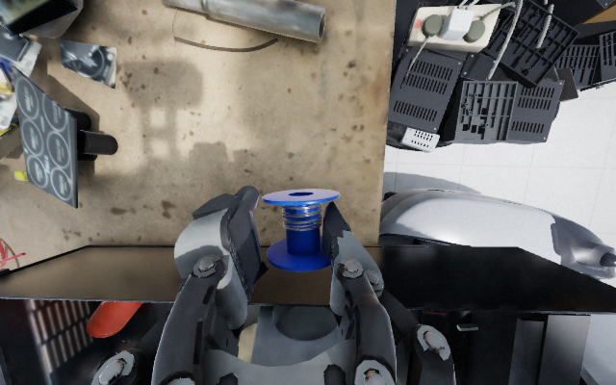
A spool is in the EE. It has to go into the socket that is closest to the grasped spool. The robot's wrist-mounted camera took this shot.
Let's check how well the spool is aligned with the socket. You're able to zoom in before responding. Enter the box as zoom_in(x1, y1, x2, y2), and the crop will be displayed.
zoom_in(220, 125, 480, 385)
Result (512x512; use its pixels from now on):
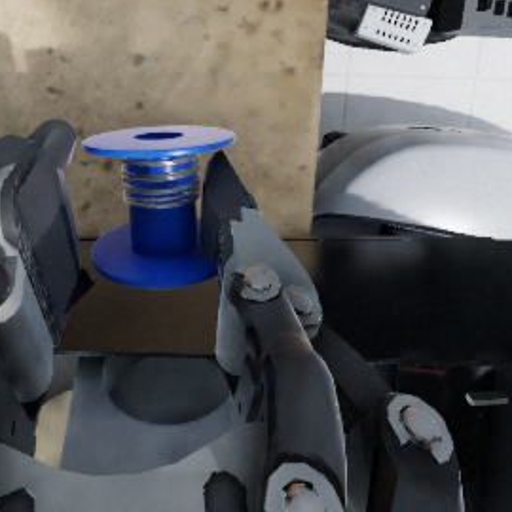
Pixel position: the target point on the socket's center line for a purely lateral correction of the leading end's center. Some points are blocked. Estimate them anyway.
[164, 236]
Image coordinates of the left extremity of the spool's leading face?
[92, 253]
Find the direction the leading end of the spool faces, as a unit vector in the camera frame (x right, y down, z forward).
[0.05, 0.99, 0.15]
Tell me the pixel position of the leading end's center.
[164, 248]
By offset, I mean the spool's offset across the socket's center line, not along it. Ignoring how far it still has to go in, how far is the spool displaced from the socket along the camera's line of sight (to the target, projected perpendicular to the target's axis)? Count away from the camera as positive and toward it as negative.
-9.1 mm
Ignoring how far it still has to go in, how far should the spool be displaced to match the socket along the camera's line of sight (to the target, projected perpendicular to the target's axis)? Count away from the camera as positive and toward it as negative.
+9.1 mm
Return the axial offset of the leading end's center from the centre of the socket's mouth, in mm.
49.4 mm
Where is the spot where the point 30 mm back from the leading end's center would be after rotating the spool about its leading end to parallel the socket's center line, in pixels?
[160, 159]
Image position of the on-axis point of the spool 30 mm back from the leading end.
[160, 160]
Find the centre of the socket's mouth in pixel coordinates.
[170, 362]
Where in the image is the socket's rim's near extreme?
[173, 425]
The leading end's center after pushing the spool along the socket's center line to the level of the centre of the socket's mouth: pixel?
[171, 381]
